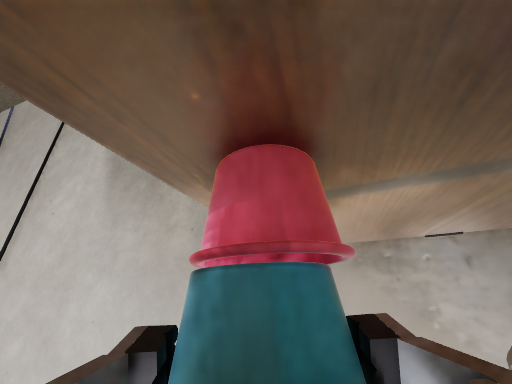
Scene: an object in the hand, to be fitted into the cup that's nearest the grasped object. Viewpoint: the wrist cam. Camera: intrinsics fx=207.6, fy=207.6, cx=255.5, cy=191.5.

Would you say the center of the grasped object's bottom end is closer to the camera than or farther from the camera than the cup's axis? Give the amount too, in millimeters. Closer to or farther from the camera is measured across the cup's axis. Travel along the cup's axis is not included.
Hard to tell from this view: somewhere between 12.0 mm closer and 6.0 mm farther. I'd look again from closer, or from another side.
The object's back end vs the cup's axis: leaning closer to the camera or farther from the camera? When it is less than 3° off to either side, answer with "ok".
ok
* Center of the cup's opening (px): (270, 263)
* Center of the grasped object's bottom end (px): (260, 269)
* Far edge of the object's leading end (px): (261, 272)
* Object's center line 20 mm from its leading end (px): (263, 324)
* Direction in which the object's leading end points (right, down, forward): [-0.04, -0.91, 0.41]
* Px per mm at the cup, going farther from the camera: 0.2
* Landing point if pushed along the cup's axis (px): (260, 263)
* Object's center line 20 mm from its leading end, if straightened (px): (262, 324)
